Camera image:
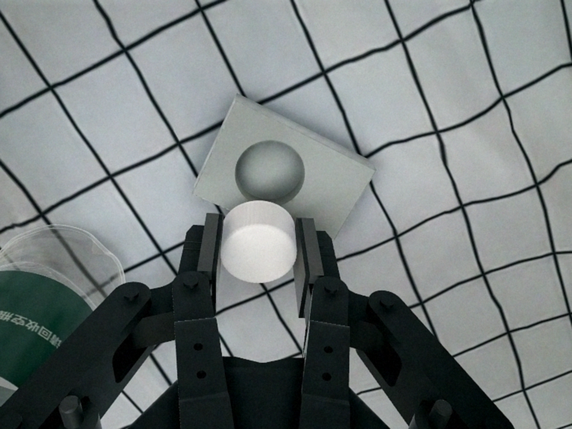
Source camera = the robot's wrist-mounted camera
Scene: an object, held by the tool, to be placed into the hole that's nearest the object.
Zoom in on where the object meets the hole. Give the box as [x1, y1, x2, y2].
[130, 70, 360, 300]
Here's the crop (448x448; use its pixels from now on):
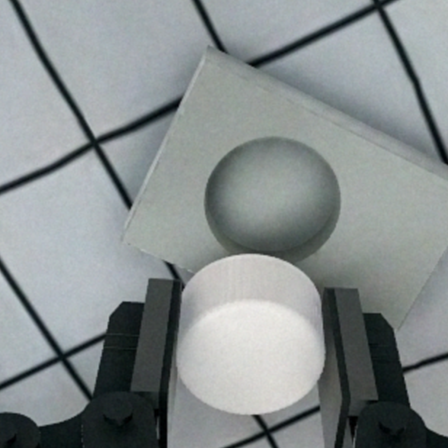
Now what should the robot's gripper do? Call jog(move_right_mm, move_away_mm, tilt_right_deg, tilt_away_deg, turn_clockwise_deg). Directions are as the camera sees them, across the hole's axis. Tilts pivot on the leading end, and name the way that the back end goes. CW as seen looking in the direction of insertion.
jog(7.2, -16.7, 2, -12, 0)
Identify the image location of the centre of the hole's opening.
(272, 203)
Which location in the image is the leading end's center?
(250, 312)
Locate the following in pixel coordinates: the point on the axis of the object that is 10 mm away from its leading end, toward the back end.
(250, 341)
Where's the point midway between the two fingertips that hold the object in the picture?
(250, 335)
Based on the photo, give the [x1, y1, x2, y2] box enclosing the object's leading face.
[178, 253, 321, 366]
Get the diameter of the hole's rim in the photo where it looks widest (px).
137
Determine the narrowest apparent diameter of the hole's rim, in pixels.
129
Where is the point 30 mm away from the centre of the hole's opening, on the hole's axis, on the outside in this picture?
(279, 249)
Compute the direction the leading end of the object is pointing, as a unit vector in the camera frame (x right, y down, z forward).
[-0.05, -0.58, 0.81]
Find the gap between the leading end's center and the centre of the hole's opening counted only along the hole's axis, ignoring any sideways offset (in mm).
23.6
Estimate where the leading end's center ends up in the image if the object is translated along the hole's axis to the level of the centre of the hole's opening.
(248, 271)
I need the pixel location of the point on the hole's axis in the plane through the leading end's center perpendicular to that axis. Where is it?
(277, 238)
